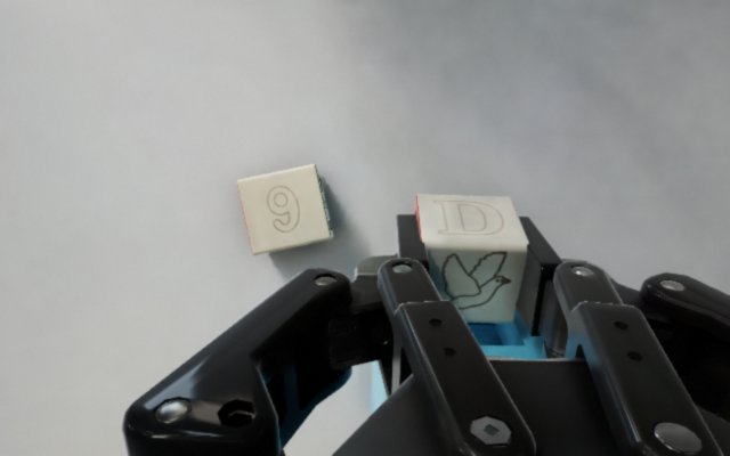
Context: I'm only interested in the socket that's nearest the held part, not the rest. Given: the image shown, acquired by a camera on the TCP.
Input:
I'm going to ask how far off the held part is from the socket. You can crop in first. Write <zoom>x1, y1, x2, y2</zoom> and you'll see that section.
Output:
<zoom>360, 190, 570, 400</zoom>
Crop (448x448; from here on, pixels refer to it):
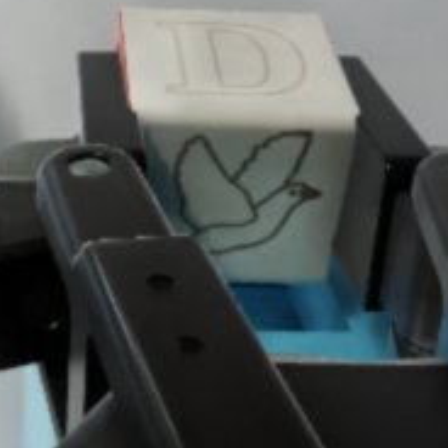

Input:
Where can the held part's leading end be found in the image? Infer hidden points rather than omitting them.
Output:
x=208, y=220

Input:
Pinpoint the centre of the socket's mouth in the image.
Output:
x=222, y=270

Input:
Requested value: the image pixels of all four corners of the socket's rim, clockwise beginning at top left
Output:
x=111, y=217, x=297, y=220, x=352, y=332, x=133, y=329

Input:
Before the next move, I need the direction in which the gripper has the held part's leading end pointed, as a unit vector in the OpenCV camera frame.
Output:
[-0.02, 0.84, 0.54]

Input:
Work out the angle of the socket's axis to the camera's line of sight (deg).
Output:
57.2

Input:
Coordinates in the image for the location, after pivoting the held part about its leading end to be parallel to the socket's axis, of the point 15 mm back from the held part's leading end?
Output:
x=218, y=134

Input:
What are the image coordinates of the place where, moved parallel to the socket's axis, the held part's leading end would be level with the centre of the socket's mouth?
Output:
x=202, y=266

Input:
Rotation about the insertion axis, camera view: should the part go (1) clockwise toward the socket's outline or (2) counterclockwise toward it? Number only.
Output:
2

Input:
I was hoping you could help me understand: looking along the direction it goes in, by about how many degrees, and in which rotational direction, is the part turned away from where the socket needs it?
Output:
2.9° clockwise

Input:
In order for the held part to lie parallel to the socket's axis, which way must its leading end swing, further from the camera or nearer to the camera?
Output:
nearer

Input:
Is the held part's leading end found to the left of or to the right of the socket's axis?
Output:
left

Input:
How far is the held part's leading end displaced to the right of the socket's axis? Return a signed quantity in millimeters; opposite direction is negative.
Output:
-3.2
